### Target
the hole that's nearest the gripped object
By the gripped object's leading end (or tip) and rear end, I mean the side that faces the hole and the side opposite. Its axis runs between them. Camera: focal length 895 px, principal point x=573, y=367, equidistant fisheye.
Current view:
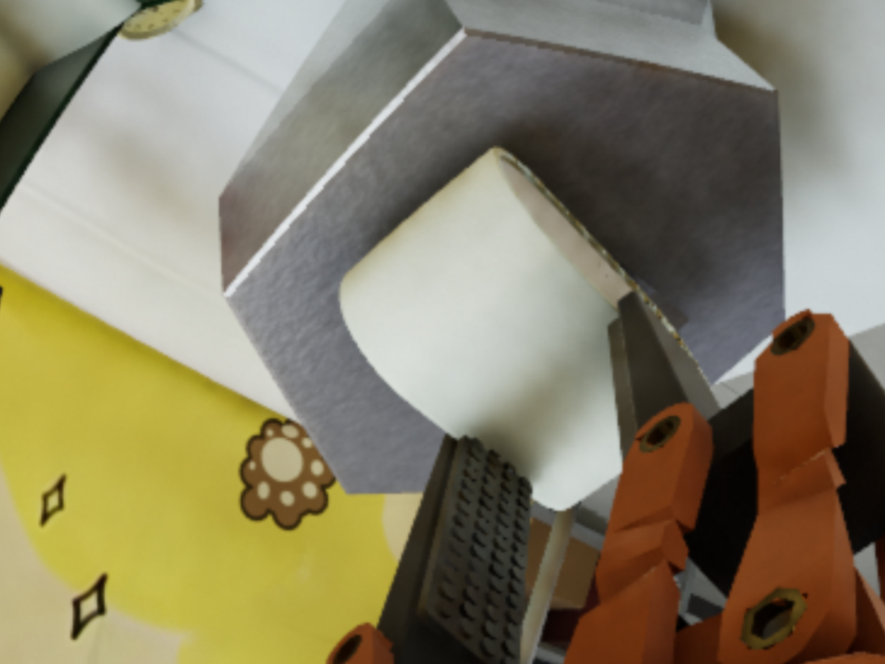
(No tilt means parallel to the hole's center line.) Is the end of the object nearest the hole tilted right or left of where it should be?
right

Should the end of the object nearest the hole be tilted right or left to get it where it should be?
left

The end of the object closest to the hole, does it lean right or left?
It leans right.

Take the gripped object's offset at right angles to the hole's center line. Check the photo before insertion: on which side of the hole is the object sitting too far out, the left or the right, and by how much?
The left, 2.6 mm

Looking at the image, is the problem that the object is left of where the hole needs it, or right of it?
It's left of it.

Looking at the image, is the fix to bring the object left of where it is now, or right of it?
The fix is to bring it right.

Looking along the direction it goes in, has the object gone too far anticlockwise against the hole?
No

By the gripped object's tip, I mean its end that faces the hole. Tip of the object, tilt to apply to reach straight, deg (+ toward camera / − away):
9.9°

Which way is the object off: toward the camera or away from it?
Toward the camera, 13.0 mm.

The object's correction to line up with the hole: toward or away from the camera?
Away

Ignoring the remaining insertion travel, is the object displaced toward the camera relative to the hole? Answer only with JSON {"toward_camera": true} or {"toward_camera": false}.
{"toward_camera": true}
